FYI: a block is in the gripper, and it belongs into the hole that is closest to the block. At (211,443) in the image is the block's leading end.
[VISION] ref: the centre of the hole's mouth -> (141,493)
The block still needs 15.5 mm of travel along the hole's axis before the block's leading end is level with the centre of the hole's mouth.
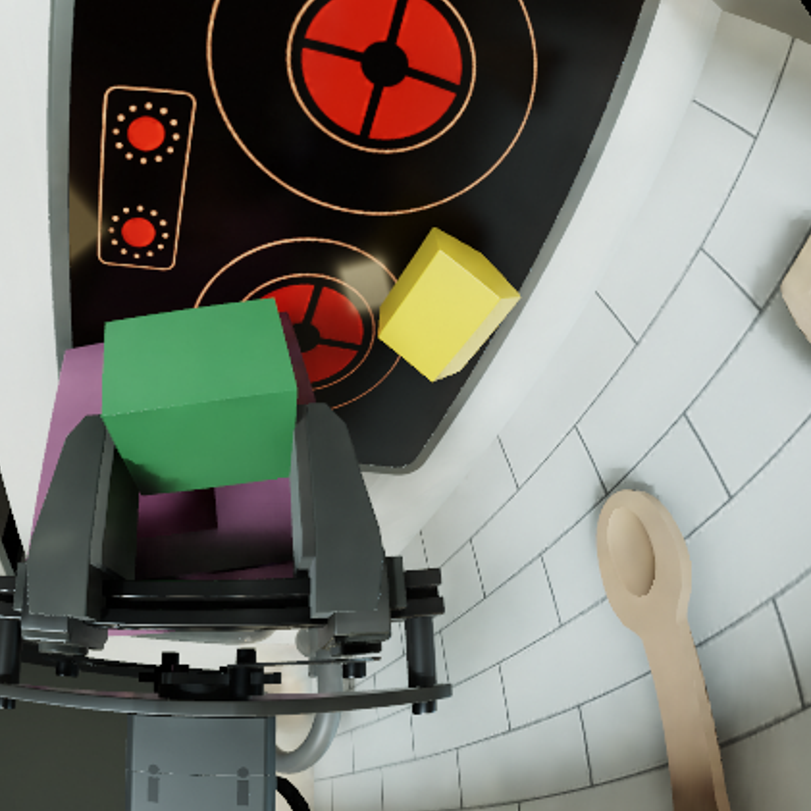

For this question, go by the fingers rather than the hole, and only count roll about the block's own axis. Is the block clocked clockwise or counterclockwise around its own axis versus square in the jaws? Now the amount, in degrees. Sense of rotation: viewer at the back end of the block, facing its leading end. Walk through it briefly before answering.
Across its leading end, its midline runs from (140,452) to (283,433)
Square in the fingers, that would run from (140,446) to (284,439)
So it's rolled about 6° counterclockwise
Answer: 6° counterclockwise
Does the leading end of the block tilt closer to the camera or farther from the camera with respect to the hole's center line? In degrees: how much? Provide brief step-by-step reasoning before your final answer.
Leading end at (211,443)
30 mm back along its center line: (197,371)
If it were straight, that would be at (191,356)
The difference has a component of 15.2 px closer to the camera
At about 2.94 px/mm, that's 15.2 / 2.94 = 5.2 mm
Its back end leans asin(5.2 / 30) = 10° that way, so its leading end points farther from the camera
Answer: 10° farther
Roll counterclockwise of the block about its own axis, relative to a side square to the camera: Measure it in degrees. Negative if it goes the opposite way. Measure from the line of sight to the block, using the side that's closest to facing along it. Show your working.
Across its leading end, its midline runs from (140,452) to (283,433)
Square to the camera, that would run from (140,457) to (282,429)
So it's rolled about 4° clockwise
Answer: -4
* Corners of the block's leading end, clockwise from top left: (139,412), (275,394), (291,476), (141,496)
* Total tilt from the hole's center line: 10°
